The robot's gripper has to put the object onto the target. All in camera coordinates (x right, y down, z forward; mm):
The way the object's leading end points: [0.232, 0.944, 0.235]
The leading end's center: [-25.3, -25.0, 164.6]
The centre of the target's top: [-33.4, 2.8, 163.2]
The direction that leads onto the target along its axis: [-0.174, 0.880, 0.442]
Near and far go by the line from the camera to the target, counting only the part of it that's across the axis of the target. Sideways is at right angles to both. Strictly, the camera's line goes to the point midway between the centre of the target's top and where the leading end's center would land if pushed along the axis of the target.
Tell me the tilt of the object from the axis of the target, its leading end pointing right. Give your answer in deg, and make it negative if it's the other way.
21.5

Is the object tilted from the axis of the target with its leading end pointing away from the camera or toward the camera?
Toward

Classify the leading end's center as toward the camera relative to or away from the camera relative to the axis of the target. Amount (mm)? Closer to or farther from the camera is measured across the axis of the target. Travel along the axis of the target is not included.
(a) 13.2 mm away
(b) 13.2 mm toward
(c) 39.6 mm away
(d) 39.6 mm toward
a

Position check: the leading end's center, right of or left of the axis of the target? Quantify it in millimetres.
Right, 5.4 mm
